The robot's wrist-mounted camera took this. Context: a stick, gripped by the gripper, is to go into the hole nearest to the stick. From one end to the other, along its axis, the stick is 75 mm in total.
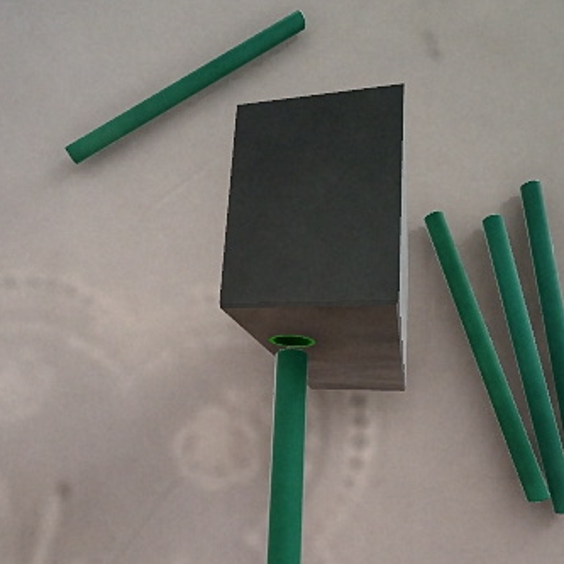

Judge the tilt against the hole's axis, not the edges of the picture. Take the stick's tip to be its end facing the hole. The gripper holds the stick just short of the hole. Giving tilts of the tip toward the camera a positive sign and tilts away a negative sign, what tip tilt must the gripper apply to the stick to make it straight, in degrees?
+3°
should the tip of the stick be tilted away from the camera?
no
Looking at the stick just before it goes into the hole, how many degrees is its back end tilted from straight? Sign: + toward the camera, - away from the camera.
+3°
